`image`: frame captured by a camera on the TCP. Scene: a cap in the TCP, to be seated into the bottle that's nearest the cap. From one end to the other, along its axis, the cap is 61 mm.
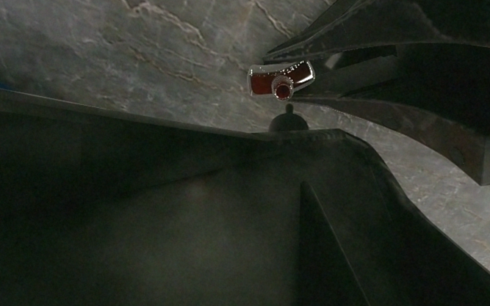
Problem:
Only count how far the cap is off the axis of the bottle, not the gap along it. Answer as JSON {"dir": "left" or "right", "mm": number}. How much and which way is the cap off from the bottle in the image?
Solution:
{"dir": "right", "mm": 1.7}
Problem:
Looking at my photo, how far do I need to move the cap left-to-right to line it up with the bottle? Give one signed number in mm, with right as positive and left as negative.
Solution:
-1.7 mm
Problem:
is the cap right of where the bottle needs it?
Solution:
yes
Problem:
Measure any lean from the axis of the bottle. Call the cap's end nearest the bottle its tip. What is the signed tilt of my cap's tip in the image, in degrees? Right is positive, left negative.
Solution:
5°
